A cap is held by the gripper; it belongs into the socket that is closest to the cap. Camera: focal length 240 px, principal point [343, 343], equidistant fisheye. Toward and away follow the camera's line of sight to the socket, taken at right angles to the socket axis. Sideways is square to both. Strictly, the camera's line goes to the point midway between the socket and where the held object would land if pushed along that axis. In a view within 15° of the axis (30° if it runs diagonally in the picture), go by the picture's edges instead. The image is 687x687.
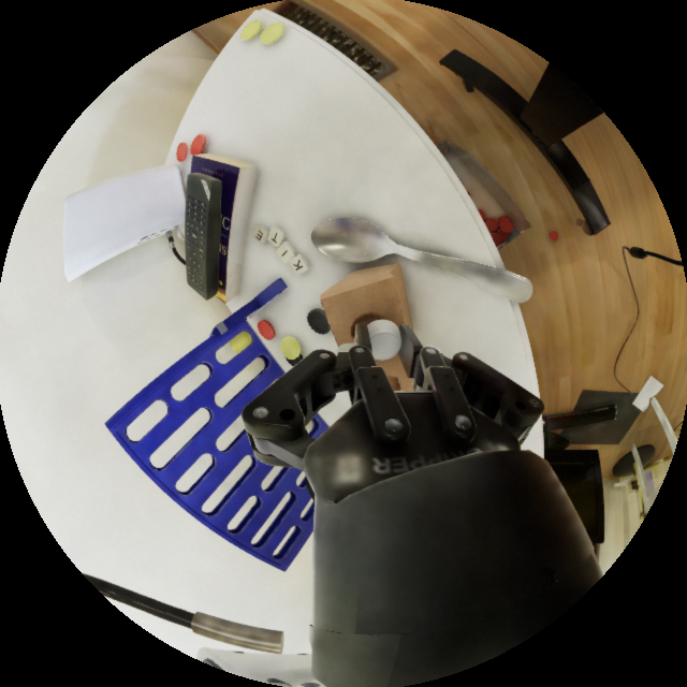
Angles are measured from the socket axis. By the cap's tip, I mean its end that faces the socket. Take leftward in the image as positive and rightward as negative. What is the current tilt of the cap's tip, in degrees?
-5.8°
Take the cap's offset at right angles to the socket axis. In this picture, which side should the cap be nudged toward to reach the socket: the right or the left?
It should be nudged toward the left.
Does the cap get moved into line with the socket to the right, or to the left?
left
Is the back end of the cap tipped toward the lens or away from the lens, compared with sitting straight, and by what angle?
Away from the lens, 6.0°
